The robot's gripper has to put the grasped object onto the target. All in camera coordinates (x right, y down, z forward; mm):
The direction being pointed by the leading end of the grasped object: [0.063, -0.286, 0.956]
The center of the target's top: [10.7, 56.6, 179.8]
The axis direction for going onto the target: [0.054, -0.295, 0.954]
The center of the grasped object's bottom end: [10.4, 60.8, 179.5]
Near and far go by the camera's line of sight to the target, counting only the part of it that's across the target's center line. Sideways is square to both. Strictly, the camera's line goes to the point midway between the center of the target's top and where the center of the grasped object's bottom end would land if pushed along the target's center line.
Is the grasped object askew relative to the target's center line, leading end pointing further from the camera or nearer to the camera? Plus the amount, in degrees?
further, 1 degree
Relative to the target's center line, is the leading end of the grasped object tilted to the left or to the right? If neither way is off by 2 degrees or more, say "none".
none
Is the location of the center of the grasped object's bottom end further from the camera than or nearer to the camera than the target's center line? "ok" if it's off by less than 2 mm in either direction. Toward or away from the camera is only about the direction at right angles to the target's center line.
further
